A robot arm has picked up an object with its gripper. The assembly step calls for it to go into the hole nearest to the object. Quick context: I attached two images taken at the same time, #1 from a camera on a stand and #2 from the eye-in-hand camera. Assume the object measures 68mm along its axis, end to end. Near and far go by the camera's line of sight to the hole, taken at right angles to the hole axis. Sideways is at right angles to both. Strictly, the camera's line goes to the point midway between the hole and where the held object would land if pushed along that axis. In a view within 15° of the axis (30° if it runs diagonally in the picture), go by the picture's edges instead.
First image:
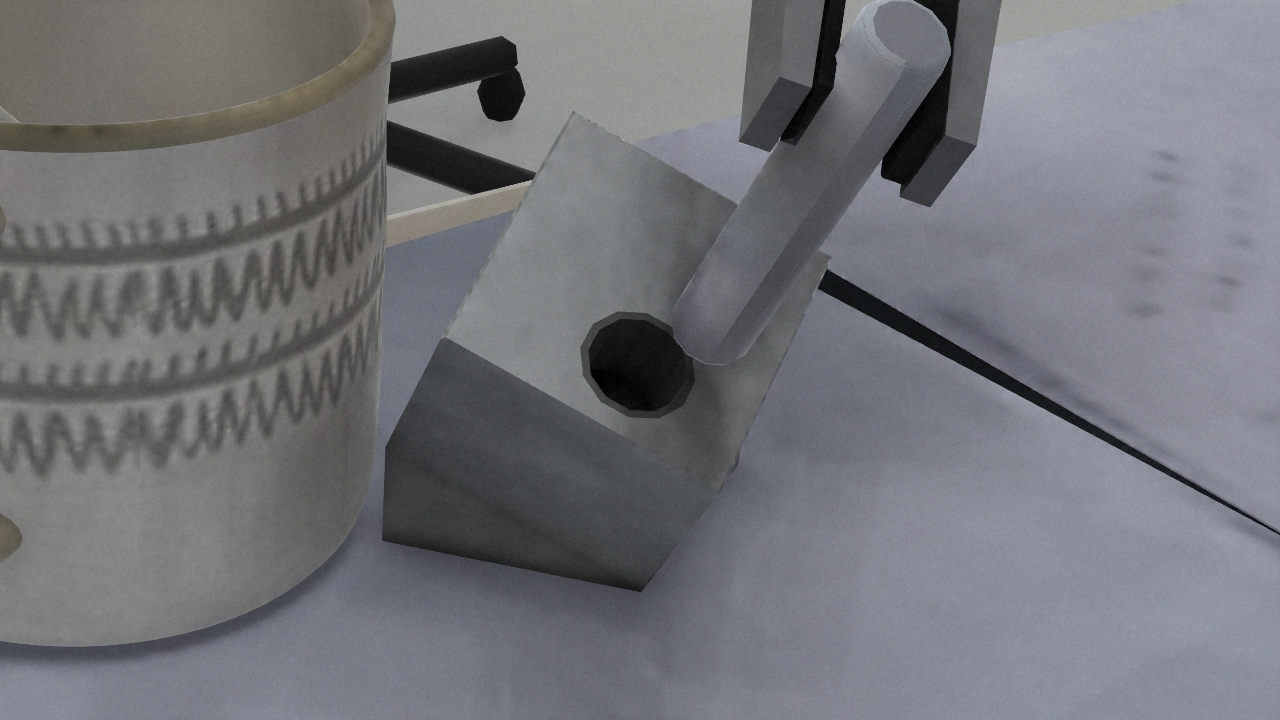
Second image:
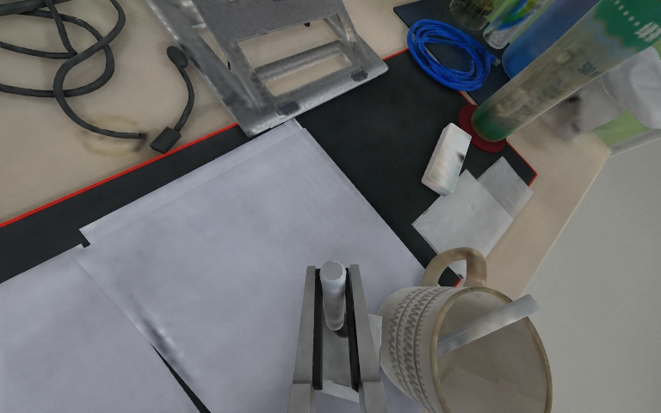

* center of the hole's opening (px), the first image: [638, 364]
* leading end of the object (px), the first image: [708, 332]
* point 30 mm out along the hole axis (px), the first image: [706, 263]
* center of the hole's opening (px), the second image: [344, 324]
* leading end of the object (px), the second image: [334, 321]
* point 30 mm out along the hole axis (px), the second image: [345, 304]
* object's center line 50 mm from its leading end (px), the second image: [333, 288]
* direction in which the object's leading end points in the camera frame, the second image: [0.03, 0.70, 0.71]
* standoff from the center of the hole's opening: 10.8 mm
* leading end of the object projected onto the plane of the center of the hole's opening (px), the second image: [334, 327]
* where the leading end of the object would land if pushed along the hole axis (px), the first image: [683, 367]
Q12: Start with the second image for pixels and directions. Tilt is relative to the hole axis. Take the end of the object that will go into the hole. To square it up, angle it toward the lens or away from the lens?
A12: Toward the lens
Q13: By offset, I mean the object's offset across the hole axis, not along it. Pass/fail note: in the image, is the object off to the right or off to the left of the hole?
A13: Off to the left
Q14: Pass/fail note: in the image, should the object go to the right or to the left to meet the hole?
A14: To the right
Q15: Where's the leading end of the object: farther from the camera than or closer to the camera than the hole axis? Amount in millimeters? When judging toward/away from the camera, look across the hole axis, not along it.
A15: closer, 2.3 mm
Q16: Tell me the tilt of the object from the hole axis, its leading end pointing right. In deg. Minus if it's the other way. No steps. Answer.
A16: 0
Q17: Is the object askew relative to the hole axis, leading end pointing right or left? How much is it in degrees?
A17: 0°
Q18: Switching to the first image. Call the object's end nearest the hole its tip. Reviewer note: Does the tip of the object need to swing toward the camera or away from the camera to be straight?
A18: The tip needs to swing 5° away from the camera.
